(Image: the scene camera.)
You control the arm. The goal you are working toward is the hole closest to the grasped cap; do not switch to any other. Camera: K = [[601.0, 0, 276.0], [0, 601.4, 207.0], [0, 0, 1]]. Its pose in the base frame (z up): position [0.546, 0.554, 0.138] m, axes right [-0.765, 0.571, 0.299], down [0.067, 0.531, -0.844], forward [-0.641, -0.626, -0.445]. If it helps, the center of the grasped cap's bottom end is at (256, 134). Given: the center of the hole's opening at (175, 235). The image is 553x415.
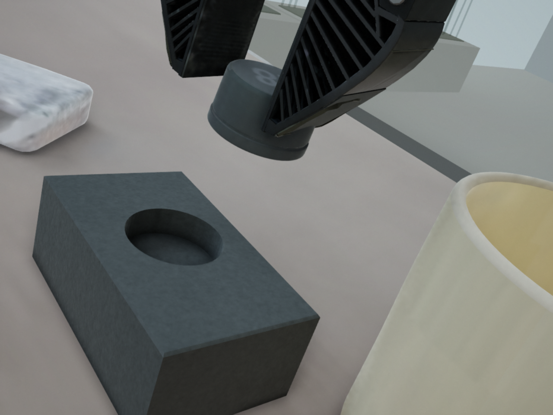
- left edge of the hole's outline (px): (126, 221)
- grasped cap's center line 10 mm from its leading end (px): (268, 103)
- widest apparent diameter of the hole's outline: 101 px
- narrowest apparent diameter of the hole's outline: 53 px
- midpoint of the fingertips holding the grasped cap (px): (262, 112)
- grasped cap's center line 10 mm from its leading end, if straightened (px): (266, 102)
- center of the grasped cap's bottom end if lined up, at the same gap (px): (207, 117)
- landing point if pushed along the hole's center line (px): (219, 249)
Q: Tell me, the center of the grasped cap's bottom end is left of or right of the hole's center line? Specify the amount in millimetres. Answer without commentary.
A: 15.2 mm right
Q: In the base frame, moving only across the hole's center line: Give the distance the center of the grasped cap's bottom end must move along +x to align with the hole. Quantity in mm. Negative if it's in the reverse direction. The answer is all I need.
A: 11.2
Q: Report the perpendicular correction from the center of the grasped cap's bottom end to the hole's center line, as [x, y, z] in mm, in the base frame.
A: [11.2, -10.3, 0.0]
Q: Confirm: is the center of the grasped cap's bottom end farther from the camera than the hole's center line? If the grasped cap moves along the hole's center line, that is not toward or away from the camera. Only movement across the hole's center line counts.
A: no
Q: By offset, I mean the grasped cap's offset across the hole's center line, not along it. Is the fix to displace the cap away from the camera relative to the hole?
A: Yes
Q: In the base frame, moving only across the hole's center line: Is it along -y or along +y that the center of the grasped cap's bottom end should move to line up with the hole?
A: -y
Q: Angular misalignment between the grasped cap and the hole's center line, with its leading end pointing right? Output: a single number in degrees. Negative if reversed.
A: -4
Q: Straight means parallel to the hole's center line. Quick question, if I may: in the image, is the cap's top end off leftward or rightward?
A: It is off 4° rightward.
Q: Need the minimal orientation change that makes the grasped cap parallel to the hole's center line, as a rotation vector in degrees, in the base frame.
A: [4, 2, 0]
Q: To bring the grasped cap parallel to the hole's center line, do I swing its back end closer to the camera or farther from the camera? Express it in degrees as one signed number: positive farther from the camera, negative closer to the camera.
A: 1
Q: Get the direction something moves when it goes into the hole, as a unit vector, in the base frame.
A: [0.00, 0.00, -1.00]
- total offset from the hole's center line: 15.2 mm
